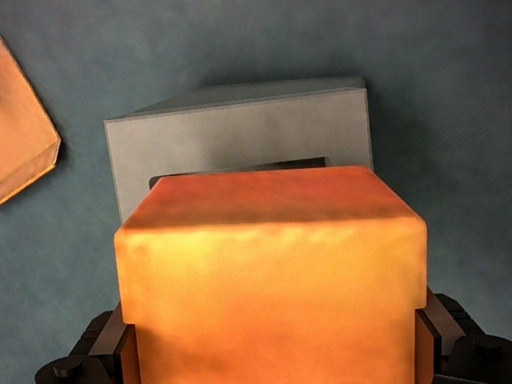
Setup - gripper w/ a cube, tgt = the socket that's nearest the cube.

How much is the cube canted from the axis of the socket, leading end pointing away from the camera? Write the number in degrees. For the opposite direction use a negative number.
-1
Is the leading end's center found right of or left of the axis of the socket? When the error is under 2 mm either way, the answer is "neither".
right
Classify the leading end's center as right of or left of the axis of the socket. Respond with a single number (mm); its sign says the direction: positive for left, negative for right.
-6.7
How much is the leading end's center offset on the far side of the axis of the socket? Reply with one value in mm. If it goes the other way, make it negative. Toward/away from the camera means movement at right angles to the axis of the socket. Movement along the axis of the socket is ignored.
-4.4
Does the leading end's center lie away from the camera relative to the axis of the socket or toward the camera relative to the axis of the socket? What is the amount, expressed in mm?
4.4 mm toward
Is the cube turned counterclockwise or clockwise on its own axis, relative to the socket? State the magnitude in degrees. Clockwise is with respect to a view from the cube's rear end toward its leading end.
3 degrees clockwise
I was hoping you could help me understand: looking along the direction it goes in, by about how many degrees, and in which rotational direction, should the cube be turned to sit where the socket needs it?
3° counterclockwise
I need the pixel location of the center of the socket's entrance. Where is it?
[250, 252]
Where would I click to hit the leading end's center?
[269, 267]
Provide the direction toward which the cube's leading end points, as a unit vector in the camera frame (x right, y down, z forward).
[0.00, -0.21, 0.98]
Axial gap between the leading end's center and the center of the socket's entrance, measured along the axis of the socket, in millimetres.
31.2 mm
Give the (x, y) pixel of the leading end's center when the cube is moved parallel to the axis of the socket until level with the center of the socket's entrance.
[267, 241]
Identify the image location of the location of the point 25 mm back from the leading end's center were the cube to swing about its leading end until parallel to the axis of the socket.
[271, 295]
